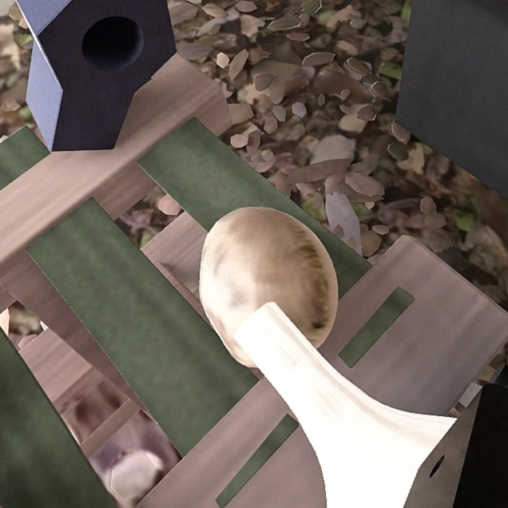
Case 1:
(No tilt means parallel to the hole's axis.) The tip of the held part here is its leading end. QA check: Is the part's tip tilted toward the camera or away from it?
The tip is tilted 11° toward the camera.

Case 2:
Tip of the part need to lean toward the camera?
No

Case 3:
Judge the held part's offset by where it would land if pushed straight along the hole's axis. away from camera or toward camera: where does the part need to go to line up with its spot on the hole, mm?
away from camera, 2.6 mm

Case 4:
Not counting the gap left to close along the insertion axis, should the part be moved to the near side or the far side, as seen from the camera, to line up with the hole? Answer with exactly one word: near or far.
far

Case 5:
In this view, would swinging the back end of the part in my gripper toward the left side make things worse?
No

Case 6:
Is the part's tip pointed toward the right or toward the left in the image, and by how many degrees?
Toward the left, 9°

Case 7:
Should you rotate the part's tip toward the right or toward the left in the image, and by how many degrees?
Toward the right, 9°

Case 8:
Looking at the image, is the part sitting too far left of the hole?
Yes
